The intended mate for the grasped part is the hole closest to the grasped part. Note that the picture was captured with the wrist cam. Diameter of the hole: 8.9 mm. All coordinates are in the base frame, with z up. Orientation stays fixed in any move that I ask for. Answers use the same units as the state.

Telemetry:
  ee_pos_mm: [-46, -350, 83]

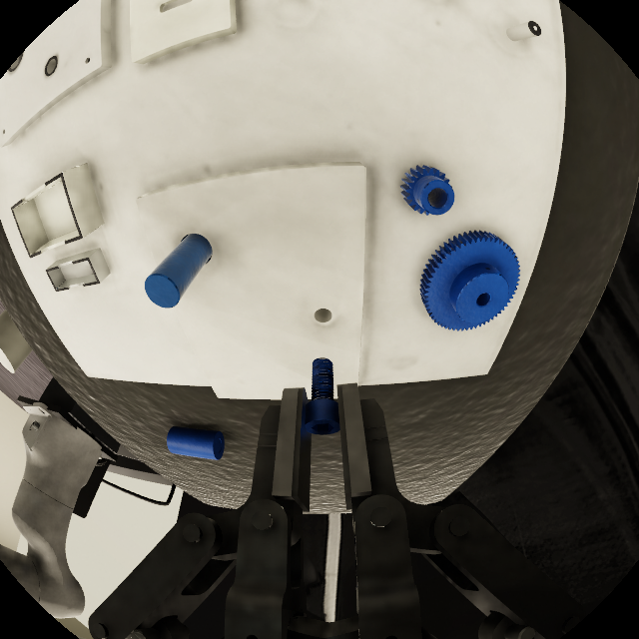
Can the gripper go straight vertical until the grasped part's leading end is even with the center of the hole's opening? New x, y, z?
[-46, -350, 41]

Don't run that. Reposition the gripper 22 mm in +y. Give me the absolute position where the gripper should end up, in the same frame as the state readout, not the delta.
[-46, -328, 83]
